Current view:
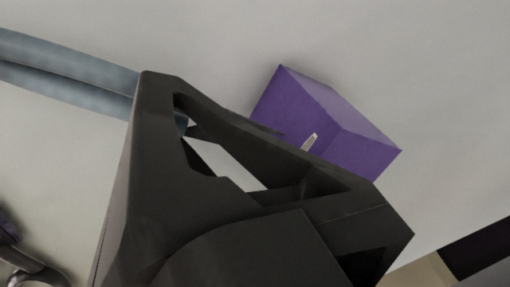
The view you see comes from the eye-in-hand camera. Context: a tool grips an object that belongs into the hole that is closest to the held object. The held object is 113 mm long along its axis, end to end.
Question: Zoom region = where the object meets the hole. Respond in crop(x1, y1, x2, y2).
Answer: crop(240, 100, 340, 200)
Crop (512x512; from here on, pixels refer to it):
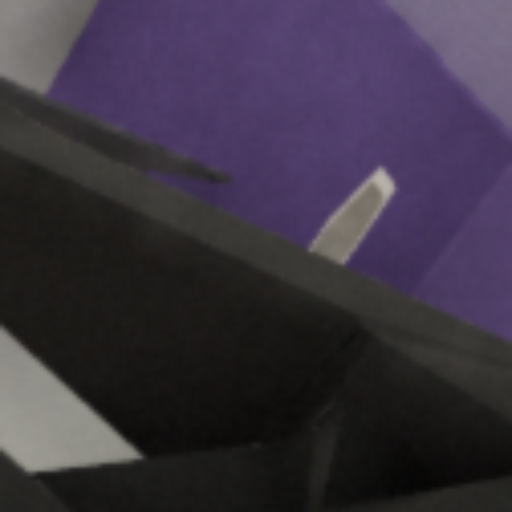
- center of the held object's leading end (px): [193, 235]
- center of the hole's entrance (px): [319, 266]
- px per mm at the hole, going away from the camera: 7.9
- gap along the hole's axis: 5.9 mm
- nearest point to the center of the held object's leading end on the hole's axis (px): [267, 253]
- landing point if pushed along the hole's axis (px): [243, 249]
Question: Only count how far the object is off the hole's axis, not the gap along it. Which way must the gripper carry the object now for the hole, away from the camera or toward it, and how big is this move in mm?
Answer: Toward the camera, 10.5 mm.
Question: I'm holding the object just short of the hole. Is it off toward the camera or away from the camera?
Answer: It's off away from the camera.
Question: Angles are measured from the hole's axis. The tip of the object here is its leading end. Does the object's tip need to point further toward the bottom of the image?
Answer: No
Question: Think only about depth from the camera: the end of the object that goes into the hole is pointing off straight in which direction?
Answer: Toward the camera
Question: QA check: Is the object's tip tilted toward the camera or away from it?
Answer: The tip is tilted 6° toward the camera.
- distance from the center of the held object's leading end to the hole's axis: 10.5 mm
